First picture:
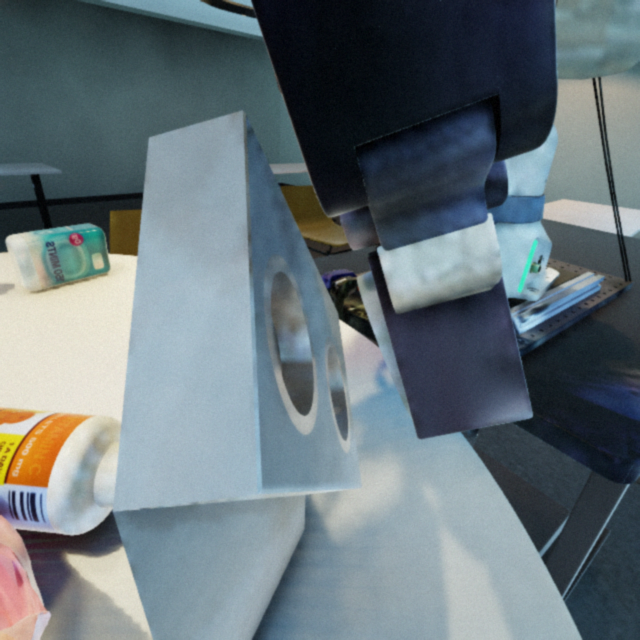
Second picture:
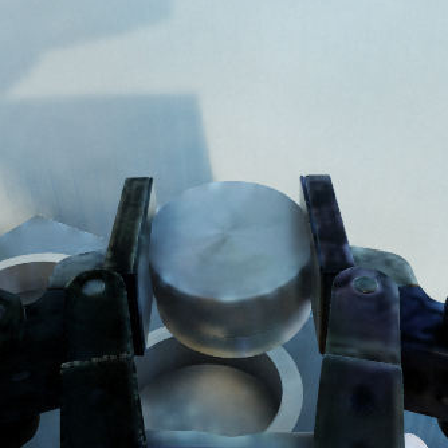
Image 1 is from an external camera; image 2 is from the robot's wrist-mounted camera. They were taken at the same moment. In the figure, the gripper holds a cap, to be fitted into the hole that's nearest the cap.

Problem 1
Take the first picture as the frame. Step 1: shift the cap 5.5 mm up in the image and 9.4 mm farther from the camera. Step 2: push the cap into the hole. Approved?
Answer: No. Swing the cap's tail end 11 degrees down in the image and 3 degrees farther from the camera, pivoting on its leading end. Then make that move, and guide it straight in.

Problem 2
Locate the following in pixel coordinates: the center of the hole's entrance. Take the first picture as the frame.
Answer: (295, 342)

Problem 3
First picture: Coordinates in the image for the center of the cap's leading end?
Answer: (385, 347)

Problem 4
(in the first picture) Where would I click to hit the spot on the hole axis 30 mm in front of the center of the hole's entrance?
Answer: (401, 323)

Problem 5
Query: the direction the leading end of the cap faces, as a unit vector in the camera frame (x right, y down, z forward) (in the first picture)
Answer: [-0.91, 0.37, 0.19]

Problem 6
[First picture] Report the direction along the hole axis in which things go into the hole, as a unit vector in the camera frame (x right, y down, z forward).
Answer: [-0.97, 0.19, 0.16]

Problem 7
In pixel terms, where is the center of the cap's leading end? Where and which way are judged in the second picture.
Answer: (233, 290)

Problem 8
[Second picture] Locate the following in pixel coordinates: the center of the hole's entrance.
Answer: (199, 387)

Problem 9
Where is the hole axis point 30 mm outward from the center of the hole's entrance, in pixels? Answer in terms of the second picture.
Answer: (188, 280)

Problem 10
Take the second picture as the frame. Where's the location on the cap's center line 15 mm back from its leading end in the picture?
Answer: (228, 242)

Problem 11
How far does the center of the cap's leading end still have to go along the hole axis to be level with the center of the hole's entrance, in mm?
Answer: 24.8 mm

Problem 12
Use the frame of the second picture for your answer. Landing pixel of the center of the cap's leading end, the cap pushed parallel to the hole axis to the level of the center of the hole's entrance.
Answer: (241, 376)

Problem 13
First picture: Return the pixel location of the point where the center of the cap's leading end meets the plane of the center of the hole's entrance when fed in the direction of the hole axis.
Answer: (290, 364)

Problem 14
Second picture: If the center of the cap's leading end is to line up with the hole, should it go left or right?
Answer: left

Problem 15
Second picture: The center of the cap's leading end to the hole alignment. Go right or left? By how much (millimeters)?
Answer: left, 10.6 mm

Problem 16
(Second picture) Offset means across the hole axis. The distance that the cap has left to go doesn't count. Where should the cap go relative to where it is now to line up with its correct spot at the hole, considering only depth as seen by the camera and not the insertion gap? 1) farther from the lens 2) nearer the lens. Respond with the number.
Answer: 2

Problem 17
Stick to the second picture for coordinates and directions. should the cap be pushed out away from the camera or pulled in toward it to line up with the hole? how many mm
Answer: pulled in toward the camera, 2.4 mm
